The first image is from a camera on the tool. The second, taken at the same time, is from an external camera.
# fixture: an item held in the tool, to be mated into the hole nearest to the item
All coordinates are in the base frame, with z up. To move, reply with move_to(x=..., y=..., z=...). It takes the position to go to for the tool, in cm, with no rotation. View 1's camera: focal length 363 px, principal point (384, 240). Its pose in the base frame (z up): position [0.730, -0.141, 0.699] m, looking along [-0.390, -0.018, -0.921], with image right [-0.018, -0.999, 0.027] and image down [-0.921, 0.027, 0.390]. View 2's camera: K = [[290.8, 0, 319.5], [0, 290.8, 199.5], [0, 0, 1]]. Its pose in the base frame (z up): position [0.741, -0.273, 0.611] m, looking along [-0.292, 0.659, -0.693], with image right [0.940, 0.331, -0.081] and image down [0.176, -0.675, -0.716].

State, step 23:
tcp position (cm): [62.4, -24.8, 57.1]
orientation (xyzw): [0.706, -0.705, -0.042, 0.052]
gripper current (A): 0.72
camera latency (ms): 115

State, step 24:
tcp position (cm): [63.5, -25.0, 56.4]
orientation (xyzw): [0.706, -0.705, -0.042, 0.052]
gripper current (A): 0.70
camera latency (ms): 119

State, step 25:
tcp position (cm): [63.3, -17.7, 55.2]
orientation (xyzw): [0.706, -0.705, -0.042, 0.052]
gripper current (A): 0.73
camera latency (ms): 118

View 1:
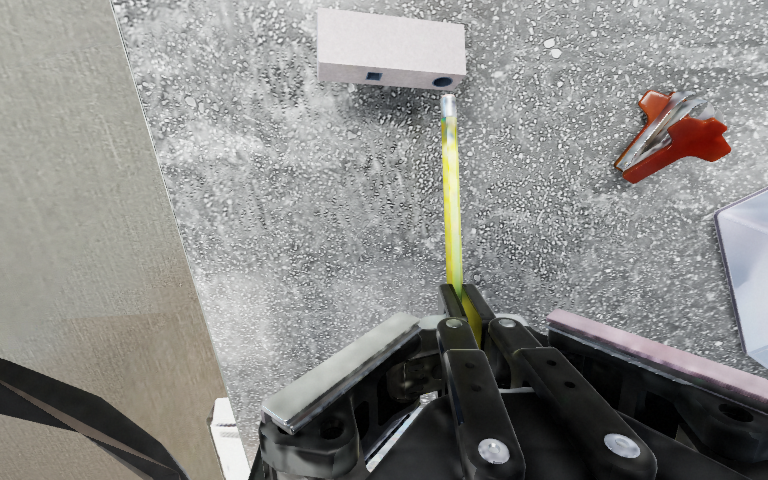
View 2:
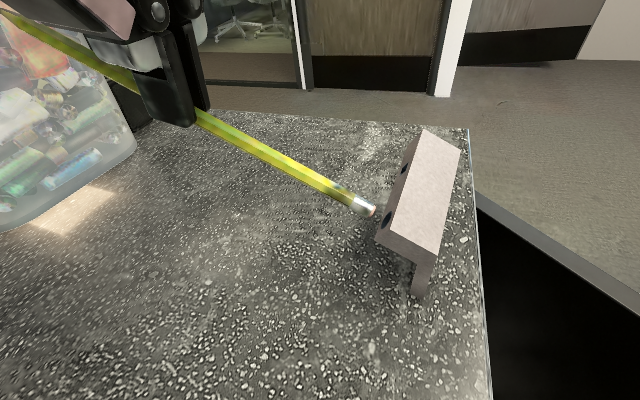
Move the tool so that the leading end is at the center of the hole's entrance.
move_to(x=63.9, y=-17.5, z=54.6)
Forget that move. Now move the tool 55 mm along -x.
move_to(x=57.8, y=-17.7, z=55.2)
